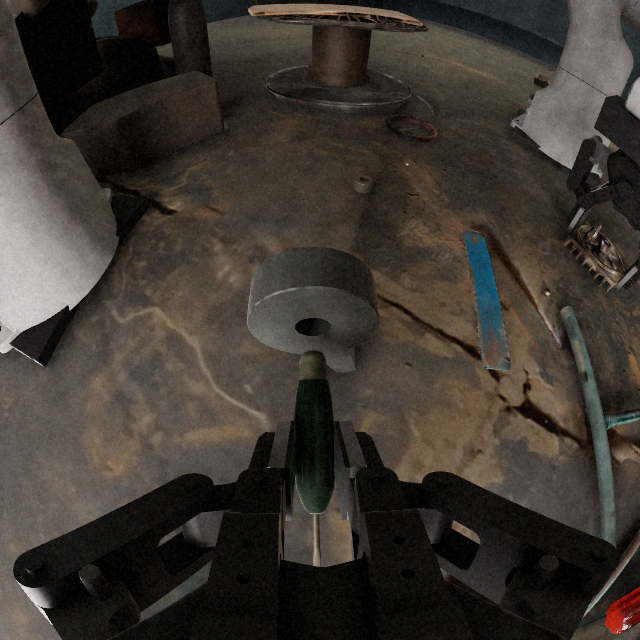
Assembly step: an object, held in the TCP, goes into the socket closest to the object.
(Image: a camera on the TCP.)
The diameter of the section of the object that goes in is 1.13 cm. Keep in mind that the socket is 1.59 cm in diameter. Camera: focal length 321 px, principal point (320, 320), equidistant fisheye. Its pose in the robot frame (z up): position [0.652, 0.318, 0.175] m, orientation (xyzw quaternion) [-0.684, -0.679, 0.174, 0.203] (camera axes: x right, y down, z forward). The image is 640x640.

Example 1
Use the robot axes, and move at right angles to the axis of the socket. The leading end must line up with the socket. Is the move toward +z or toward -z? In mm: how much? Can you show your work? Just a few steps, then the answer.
Move to the right ≈ 0.3 mm, along [0.00, 1.00, 0.02]
Move further from the camera ≈ -1.9 mm, along [0.00, 0.02, -1.00]
z: 0.3 × 0.02 + -1.9 × -1.0 = 1.9 mm
Final answer: 1.9 mm +z

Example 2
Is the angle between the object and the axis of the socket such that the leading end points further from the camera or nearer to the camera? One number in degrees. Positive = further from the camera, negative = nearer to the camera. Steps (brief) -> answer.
If it were straight, the object would be seen about 65° from end-on
It's seen about 79° from end-on
Its rear end leans 79 - 65 = 14° further from the camera, so its leading end points nearer to the camera
Final answer: -14

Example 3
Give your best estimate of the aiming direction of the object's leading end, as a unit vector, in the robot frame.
[-0.97, -0.01, 0.26]

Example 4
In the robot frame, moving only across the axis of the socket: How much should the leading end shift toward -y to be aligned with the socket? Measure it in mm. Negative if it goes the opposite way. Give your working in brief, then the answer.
Move to the right ≈ 0.3 mm, along [0.00, 1.00, 0.02]
Move further from the camera ≈ -1.9 mm, along [0.00, 0.02, -1.00]
y: 0.3 × 1.0 + -1.9 × 0.02 = 0.3 mm
Final answer: -0.3

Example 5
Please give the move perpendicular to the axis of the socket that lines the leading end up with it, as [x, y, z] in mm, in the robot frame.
[0.0, 0.2, 1.9]

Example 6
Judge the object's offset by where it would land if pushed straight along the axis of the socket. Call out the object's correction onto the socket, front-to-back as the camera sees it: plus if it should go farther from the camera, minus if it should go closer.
-1.9 mm

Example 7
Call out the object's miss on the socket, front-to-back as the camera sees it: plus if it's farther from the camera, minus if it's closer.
+1.9 mm

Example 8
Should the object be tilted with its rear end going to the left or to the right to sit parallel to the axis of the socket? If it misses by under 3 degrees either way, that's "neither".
neither

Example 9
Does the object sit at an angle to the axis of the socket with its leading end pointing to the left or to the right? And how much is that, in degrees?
0 degrees

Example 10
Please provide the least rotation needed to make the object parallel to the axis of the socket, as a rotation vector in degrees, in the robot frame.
[0, -15, -1]

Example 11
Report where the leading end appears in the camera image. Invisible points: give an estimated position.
(312, 351)

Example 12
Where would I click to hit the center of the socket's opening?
(313, 327)

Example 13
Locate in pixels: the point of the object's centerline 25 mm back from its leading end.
(313, 410)

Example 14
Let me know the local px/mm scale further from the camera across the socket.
1.1

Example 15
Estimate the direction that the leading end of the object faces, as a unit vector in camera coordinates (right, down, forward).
[-0.02, -0.96, 0.28]

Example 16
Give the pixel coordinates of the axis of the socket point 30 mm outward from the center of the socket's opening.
(313, 393)

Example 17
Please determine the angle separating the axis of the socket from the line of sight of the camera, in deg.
60

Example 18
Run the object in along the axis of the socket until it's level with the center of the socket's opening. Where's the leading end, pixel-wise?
(312, 329)

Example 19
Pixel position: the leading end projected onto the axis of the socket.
(313, 349)

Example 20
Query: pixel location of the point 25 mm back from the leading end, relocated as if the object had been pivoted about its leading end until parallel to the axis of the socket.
(313, 408)
